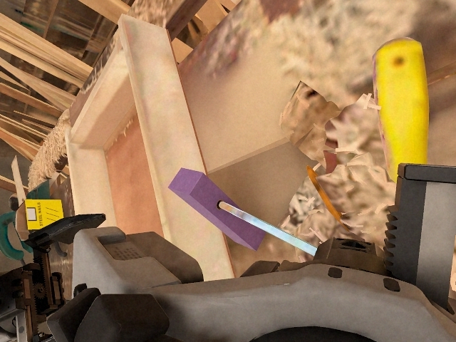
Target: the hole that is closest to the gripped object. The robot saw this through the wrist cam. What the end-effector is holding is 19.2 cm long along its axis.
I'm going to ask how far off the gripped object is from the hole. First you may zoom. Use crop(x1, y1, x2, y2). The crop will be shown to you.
crop(170, 150, 270, 250)
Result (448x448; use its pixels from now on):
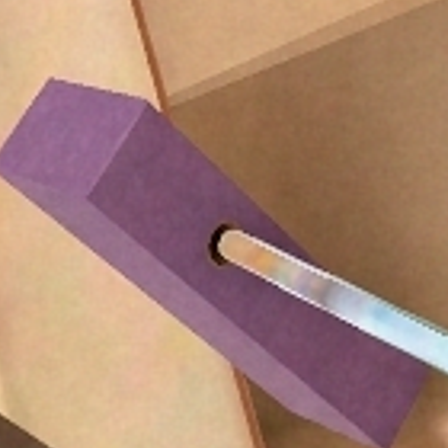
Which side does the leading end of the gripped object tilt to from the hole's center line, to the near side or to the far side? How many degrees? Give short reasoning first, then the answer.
If it were straight, the gripped object would be seen about 43° from end-on
It's seen about 26° from end-on
Its tail end leans 43 - 26 = 17° to the near side, so its leading end points to the far side
Answer: Far side, 17°
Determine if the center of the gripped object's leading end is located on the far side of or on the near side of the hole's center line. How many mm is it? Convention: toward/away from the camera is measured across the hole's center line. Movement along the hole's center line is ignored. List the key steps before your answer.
Leading end at x=229, y=243, hole at x=225, y=243
Gap along the axis ≈ 1.0 mm
Pushed straight in, it lands at x=226, y=242
Its miss has a component of 0.6 px to the far side
Scale that way ≈ 3.36 px/mm
Offset = 0.6 / 3.36 = 0.2 mm
Answer: Far side, 0.2 mm
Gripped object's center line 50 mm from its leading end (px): x=335, y=296
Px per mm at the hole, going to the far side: 3.4
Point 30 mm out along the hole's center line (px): x=322, y=275
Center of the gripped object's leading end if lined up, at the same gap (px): x=228, y=244
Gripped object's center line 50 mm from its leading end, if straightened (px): x=402, y=299
